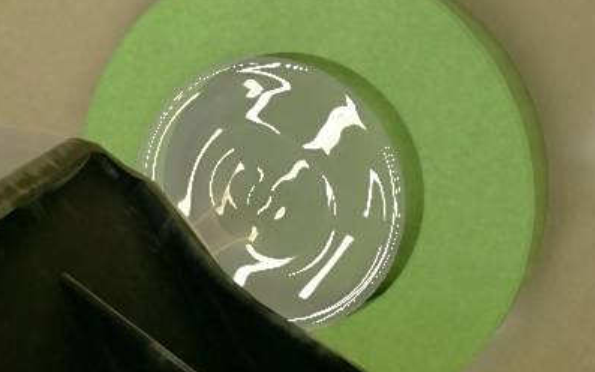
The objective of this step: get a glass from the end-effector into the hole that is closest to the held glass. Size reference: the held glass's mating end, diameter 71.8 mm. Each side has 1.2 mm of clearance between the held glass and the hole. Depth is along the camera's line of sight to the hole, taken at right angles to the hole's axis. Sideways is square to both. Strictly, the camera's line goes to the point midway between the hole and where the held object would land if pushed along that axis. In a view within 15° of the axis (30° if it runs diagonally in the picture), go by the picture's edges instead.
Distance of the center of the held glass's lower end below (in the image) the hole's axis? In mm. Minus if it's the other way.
-0.6
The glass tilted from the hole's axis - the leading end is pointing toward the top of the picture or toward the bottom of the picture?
Up
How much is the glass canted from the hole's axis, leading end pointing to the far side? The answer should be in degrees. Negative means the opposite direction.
1
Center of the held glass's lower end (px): (266, 195)
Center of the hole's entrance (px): (287, 189)
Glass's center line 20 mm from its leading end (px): (242, 212)
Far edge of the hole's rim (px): (172, 234)
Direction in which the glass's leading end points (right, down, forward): [0.35, -0.12, 0.93]
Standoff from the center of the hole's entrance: 16.4 mm
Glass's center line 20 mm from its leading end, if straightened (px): (238, 206)
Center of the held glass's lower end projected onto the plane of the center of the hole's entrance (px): (287, 187)
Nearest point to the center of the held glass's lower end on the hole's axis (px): (266, 197)
